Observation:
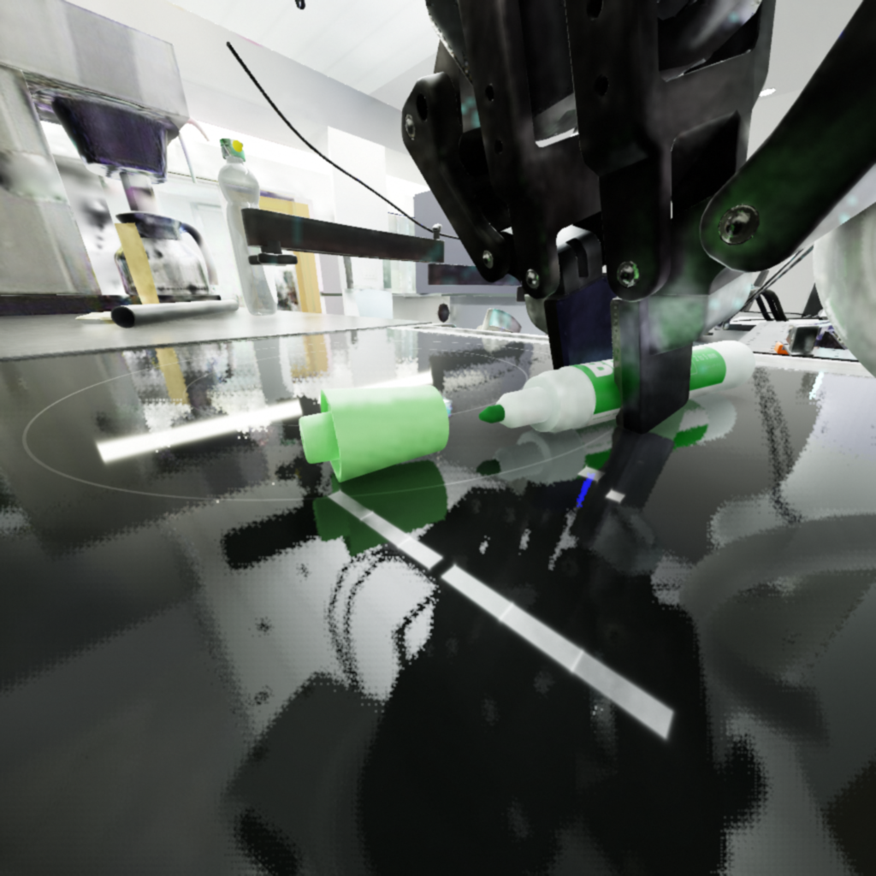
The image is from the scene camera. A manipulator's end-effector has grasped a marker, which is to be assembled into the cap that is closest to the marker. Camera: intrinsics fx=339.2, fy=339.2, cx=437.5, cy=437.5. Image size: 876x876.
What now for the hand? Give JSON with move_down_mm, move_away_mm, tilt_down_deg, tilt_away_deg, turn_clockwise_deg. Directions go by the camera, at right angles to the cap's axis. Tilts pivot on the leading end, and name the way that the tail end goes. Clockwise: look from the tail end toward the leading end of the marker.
{"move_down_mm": -1.6, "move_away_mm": -0.9, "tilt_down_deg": 1, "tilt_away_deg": 0, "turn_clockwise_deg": 0}

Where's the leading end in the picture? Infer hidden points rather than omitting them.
x=480, y=416

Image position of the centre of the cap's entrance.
x=433, y=418

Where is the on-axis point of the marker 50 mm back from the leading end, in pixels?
x=616, y=388

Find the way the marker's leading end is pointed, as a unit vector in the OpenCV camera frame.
[-0.89, 0.20, -0.41]

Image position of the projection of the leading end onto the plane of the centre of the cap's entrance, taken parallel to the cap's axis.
x=432, y=425

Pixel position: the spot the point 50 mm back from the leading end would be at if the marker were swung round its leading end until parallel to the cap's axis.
x=615, y=391

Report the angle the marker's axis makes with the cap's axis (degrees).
1°

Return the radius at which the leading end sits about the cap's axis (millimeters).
2 mm
